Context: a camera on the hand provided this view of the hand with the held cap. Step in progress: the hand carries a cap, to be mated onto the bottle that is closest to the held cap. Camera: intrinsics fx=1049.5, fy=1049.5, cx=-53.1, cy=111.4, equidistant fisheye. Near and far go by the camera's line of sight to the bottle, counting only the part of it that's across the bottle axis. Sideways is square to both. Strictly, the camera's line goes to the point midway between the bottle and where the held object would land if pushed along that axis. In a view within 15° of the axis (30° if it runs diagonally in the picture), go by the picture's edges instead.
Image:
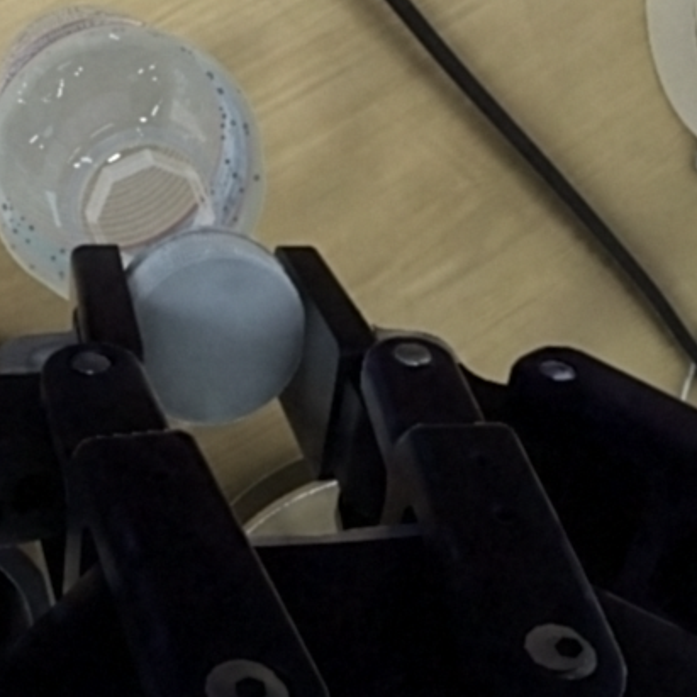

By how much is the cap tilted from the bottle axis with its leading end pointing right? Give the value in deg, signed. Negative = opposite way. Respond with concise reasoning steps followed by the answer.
Leading end at [201, 314]
10 mm back along its center line: [213, 336]
If it were straight, that would be at [213, 337]
The difference has a component of 0.4 px right
At about 6.92 px/mm, that's 0.4 / 6.92 = 0.1 mm
Its rear end leans asin(0.1 / 10) = 1° that way, so its leading end points left
Answer: -1
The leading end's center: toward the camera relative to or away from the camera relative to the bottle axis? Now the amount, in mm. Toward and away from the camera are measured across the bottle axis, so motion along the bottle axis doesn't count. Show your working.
Leading end at [201, 314], bottle at [152, 220]
Gap along the axis ≈ 33.3 mm
Pushed straight on, it lands at [169, 255]
Its miss has a component of 39.4 px away from the camera
Scale that way ≈ 5.2 px/mm
Offset = 39.4 / 5.2 = 7.6 mm
Answer: away, 7.6 mm
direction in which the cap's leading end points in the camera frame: [0.05, -0.13, 0.99]
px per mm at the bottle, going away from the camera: 5.3
